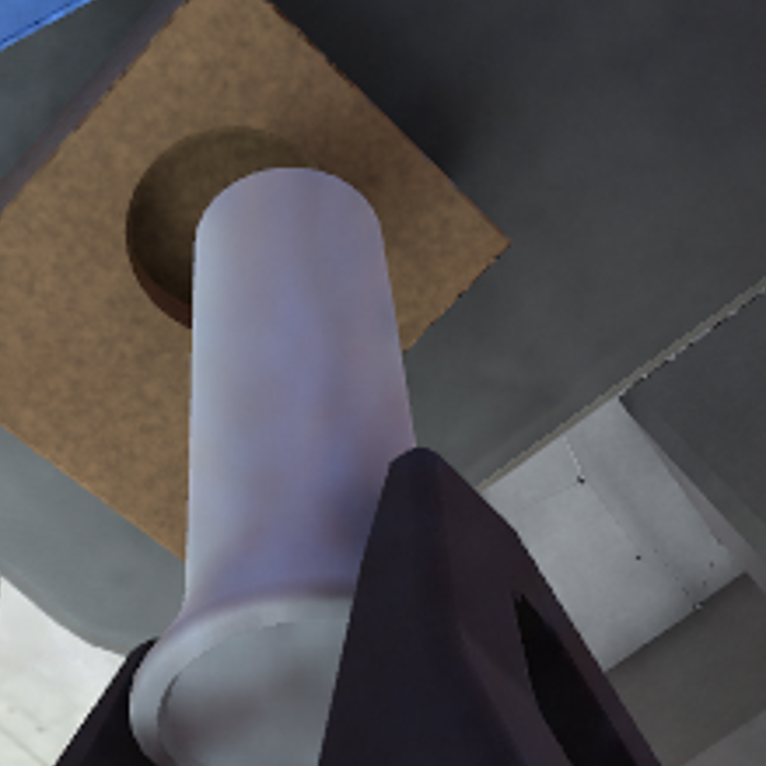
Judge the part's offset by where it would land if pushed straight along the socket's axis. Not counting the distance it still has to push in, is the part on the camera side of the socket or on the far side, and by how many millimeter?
On the camera side, 1.3 mm.
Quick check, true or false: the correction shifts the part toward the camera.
False
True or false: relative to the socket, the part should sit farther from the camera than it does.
True
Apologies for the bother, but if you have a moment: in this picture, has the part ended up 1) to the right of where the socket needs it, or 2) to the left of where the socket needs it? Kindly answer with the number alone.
1
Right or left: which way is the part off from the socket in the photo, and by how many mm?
Right, 6.0 mm
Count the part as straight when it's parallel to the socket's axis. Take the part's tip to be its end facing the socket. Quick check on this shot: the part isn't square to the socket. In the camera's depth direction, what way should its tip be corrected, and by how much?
Away from the camera, 18.0°
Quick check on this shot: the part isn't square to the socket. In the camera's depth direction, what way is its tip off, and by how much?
Toward the camera, 18.0°
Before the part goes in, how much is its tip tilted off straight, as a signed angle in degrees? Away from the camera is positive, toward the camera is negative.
-18.0°
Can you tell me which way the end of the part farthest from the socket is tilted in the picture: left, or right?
Left
